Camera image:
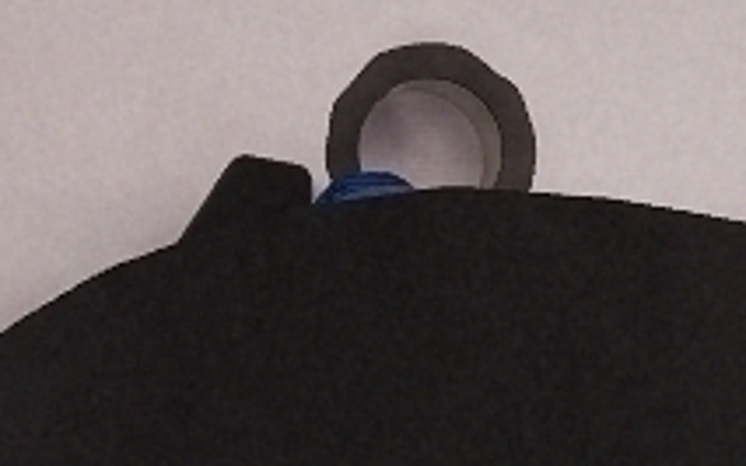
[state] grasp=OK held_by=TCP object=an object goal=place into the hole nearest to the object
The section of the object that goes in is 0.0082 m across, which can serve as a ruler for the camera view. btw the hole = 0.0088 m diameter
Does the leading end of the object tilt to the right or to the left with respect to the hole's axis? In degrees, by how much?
Can't tell exactly from this view: somewhere between 34° left and 10° right. A closer look or another angle would help.
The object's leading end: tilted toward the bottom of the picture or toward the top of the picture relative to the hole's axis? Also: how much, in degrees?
Unclear from this view: probably between 18° up and 26° down. A closer look or another angle would help.
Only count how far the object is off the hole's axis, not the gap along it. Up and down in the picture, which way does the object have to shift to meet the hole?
Up
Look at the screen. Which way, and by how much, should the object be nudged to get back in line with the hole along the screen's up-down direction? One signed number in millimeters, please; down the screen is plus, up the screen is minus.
-5.4 mm
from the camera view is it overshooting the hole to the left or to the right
to the left
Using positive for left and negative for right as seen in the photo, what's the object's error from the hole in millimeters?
+3.9 mm
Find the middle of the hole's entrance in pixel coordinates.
(431,150)
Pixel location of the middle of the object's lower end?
(369,239)
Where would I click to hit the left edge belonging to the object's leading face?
(298,238)
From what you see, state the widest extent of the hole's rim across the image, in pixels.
148 px
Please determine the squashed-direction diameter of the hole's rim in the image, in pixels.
144 px
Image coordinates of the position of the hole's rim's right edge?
(505,150)
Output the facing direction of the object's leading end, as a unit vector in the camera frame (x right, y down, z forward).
[-0.07, -0.06, 1.00]
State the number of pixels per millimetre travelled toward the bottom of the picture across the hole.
16.7
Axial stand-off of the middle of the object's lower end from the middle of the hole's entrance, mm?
Can't tell exactly when looking along the axis: probably 0 to 18 mm. A look from the side would settle it.
